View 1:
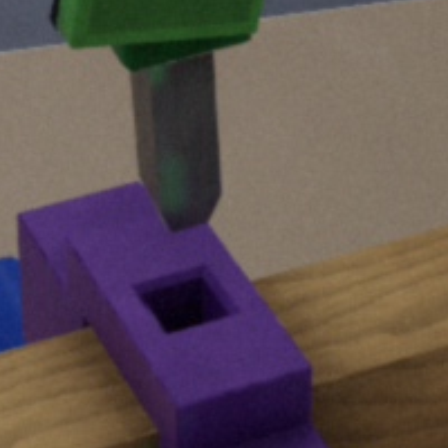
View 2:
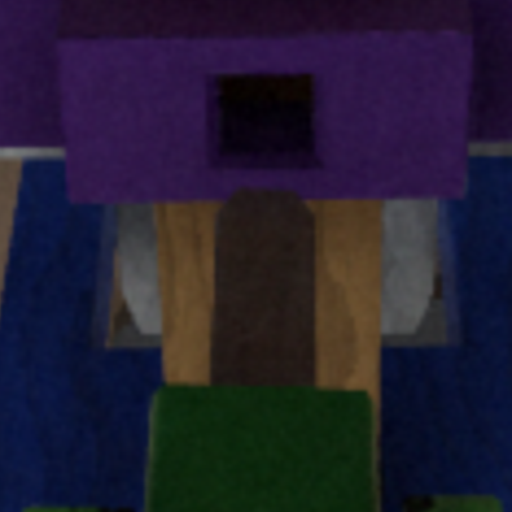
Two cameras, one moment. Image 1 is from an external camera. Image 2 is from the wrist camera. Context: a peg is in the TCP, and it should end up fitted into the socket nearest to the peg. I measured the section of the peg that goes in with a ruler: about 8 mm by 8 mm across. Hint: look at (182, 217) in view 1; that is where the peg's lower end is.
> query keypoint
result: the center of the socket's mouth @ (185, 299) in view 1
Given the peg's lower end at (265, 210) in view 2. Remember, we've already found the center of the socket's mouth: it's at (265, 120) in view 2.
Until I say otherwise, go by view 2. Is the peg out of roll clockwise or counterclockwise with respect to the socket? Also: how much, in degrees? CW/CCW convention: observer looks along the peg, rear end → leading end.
clockwise, 3°
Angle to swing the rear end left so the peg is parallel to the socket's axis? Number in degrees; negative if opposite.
0
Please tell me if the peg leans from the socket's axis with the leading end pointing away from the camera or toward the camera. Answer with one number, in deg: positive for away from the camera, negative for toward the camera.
-3
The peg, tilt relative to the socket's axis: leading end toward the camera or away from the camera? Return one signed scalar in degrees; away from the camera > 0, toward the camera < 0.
-3
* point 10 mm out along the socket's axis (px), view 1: (184, 236)
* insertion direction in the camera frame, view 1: [-0.01, 0.82, 0.57]
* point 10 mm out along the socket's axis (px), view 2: (265, 187)
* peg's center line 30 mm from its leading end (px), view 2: (260, 468)
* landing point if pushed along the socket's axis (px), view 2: (265, 123)
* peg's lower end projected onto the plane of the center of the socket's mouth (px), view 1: (183, 299)
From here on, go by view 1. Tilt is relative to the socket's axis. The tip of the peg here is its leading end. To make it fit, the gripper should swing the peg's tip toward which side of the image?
Left
